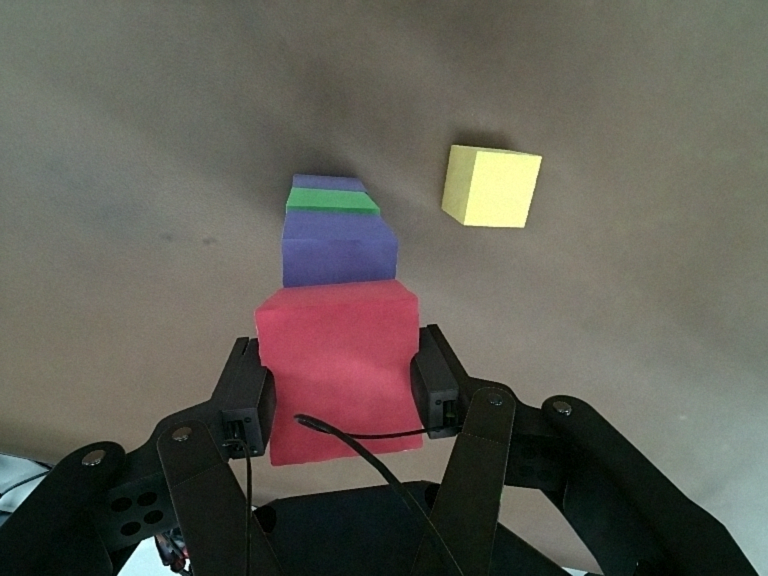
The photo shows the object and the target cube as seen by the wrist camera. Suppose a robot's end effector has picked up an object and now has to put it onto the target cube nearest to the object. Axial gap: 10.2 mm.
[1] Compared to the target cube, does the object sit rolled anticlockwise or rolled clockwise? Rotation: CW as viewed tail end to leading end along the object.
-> Anticlockwise
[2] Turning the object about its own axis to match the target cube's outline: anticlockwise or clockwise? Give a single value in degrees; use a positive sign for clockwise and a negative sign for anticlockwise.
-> 5
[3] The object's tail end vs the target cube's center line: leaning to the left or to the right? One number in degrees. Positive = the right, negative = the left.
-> -2
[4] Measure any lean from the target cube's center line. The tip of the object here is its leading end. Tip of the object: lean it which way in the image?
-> Left
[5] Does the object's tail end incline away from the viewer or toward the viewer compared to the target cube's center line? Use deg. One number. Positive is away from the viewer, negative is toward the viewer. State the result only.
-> -17
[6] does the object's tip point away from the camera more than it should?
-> yes
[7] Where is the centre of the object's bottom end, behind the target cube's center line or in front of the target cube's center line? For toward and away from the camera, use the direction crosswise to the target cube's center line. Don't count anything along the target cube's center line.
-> Behind
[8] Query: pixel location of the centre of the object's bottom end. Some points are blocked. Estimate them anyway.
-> [342, 337]
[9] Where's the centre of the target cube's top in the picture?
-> [339, 293]
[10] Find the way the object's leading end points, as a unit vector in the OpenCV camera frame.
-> [-0.12, -0.16, 0.98]
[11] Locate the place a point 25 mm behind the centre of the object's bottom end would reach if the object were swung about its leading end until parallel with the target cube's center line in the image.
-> [347, 367]
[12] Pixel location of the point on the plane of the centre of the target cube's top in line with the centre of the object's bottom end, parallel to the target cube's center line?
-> [340, 327]
